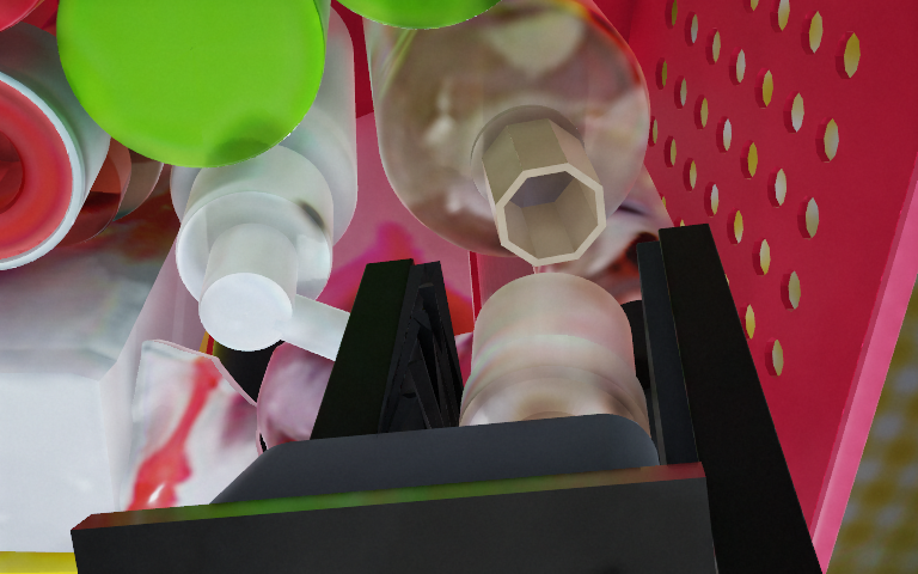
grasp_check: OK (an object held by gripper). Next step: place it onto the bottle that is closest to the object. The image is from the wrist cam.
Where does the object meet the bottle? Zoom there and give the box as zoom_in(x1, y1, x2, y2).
zoom_in(360, 80, 720, 440)
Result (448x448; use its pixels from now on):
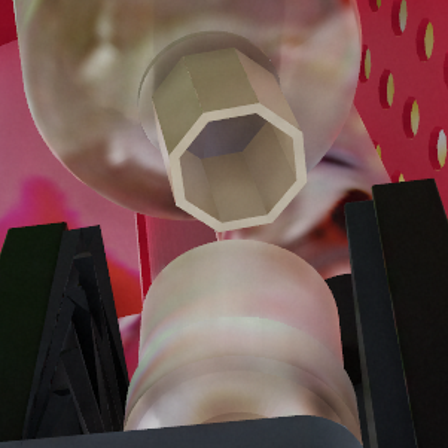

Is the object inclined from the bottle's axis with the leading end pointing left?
No

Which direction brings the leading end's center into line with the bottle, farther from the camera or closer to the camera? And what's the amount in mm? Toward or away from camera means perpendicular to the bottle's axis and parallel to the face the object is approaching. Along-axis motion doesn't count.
3.2 mm closer

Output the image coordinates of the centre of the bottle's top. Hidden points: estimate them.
[238, 170]

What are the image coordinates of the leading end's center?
[239, 325]

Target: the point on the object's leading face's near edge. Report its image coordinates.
[210, 242]

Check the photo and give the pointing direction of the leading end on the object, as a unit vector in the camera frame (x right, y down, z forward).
[0.10, -0.49, 0.86]

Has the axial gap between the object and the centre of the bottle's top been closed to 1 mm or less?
No

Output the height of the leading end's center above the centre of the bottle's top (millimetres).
31.9

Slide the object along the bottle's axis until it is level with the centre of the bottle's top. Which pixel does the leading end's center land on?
[201, 204]

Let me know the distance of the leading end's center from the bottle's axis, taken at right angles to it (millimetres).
7.2

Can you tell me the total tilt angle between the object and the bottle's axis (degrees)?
11
